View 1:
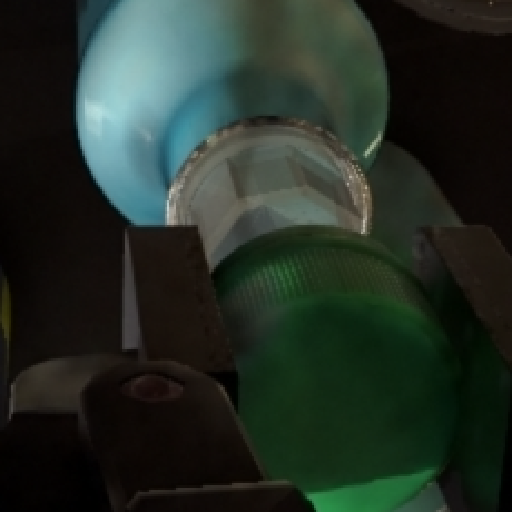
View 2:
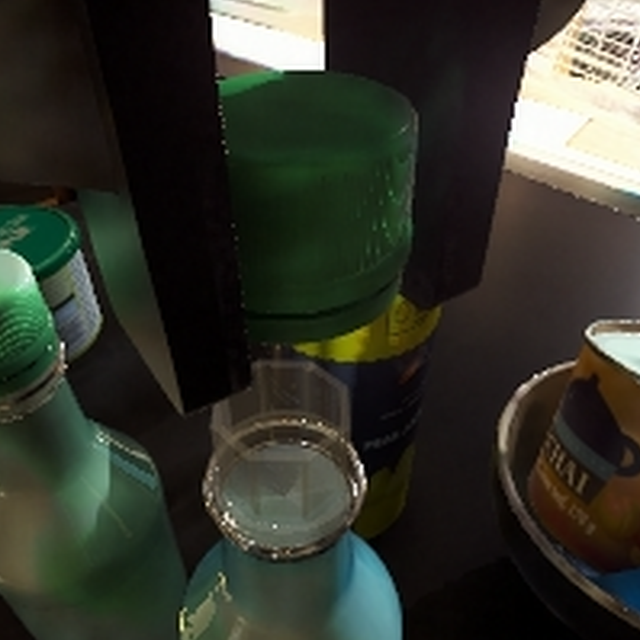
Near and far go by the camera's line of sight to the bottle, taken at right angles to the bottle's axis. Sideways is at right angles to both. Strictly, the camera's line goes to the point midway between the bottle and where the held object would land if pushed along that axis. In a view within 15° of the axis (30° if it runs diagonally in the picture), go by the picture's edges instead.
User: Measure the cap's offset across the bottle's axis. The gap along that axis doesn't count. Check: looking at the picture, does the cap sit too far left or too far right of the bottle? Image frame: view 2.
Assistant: Too far right
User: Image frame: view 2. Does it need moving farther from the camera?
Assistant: Yes.
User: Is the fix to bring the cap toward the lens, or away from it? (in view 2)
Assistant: Away from the lens, 1.0 mm.
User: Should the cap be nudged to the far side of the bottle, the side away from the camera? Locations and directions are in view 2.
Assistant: Yes
